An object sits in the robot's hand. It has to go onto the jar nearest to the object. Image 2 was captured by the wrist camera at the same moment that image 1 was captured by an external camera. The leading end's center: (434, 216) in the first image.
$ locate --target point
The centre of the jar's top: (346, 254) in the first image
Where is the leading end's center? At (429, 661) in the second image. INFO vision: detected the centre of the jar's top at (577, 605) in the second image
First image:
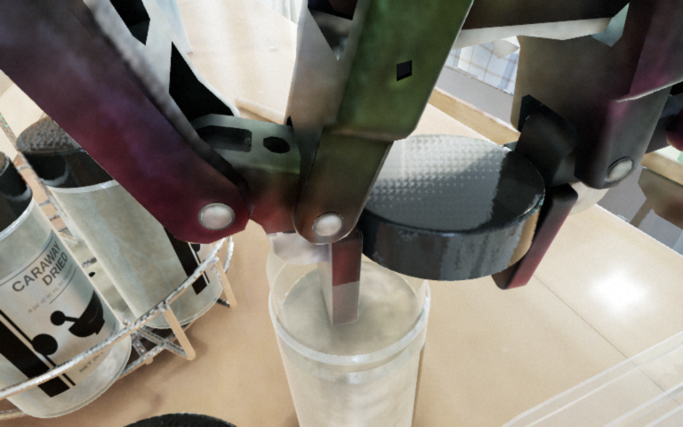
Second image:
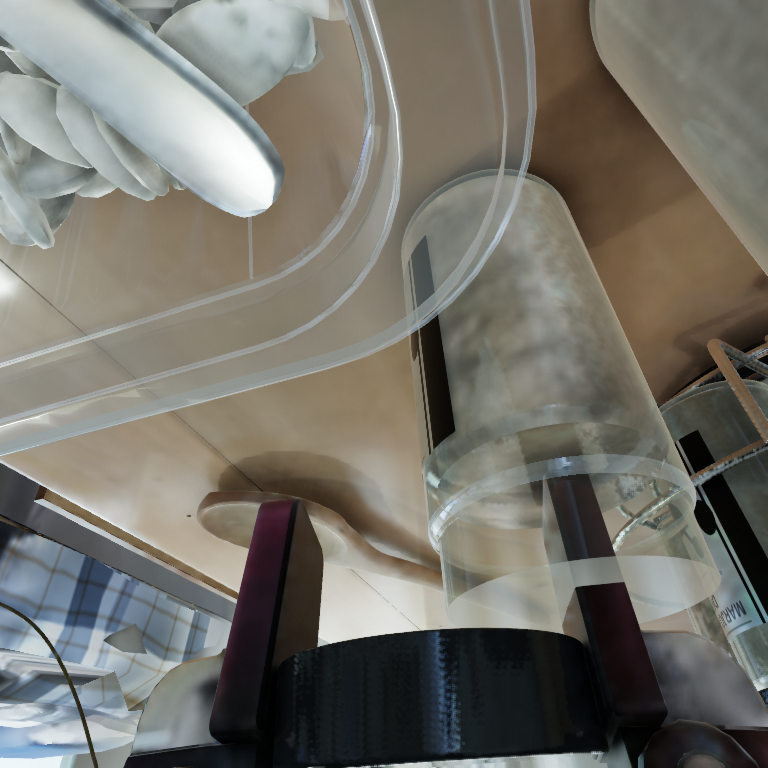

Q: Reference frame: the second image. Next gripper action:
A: Swing the object's back end 2° closer to the camera, pivoting on its leading end. Shift the object 23.0 mm right. Then slide it straight on.
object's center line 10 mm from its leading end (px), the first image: (437, 181)
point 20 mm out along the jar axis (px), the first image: (341, 186)
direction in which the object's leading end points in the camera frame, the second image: [-0.05, -0.80, 0.60]
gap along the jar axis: 5.5 mm
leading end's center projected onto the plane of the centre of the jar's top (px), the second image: (426, 622)
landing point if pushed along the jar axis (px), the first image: (432, 233)
